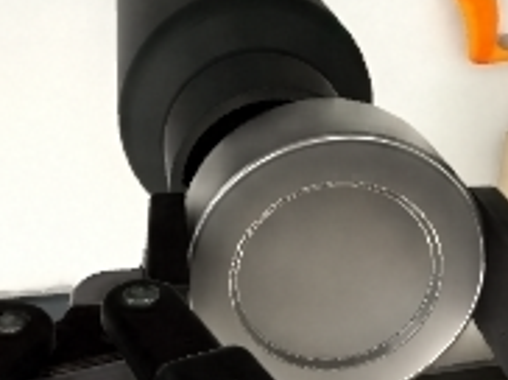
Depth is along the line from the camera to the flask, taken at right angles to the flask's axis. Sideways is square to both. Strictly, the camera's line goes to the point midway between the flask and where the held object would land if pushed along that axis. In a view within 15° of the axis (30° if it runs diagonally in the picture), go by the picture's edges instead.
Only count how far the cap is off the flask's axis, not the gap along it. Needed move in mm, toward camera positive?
-1.5 mm
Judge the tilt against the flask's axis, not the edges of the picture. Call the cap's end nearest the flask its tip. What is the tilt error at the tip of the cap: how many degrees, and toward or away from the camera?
5° away from the camera
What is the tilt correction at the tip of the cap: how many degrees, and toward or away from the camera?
5° toward the camera
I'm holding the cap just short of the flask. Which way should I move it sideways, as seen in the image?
Left.
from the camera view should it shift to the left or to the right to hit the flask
to the left
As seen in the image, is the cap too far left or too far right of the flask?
Too far right
